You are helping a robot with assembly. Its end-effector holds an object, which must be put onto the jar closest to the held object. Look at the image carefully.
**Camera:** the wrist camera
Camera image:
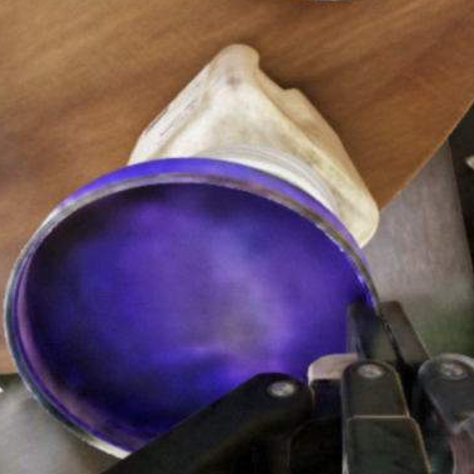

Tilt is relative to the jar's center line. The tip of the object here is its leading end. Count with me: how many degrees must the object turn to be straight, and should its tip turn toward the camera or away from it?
5 degrees, away from the camera.
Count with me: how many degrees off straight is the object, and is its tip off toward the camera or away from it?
5 degrees, toward the camera.
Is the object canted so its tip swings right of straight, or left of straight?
Right
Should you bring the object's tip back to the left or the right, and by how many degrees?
The left, 4°
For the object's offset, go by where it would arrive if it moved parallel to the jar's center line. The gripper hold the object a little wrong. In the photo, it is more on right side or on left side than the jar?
Left side
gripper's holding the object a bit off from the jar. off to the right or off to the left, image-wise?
to the left
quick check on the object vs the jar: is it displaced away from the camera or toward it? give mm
toward the camera, 21 mm
